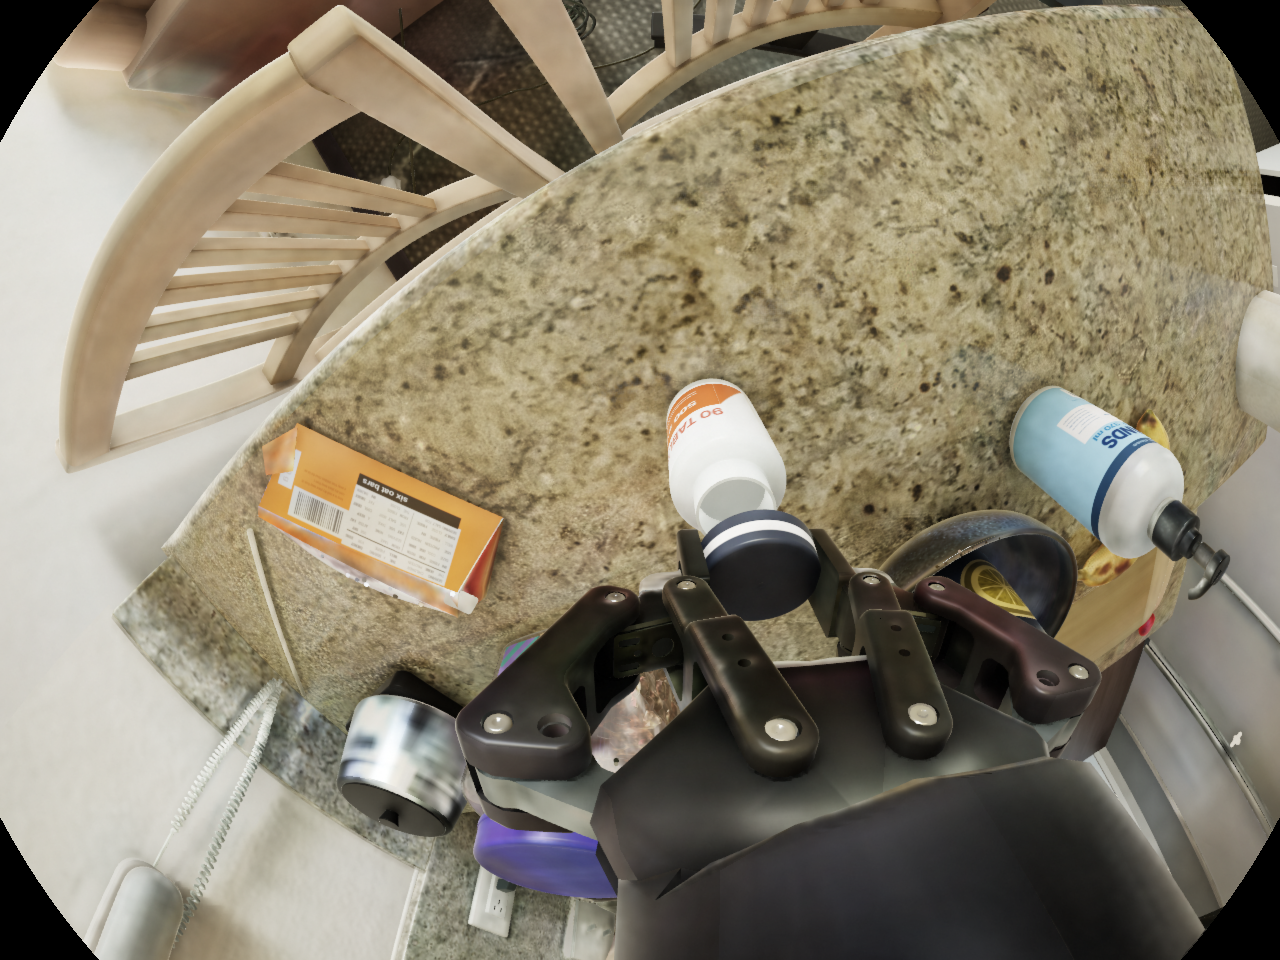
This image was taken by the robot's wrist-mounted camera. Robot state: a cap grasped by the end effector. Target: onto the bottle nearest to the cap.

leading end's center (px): [755, 553]
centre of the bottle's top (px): [736, 513]
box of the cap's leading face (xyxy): [697, 508, 812, 591]
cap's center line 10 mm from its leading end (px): [759, 575]
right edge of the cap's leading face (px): [812, 539]
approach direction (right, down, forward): [0.03, -0.46, 0.89]
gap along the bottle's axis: 28.1 mm
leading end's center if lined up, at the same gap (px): [747, 555]
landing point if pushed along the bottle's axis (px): [743, 510]
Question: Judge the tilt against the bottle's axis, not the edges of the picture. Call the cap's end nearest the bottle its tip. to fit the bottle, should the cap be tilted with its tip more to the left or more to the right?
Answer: left
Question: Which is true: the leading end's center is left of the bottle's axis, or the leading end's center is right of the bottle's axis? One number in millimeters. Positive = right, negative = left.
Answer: 2.7
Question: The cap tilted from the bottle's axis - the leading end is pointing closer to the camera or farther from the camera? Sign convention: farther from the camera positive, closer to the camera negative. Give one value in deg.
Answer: -9
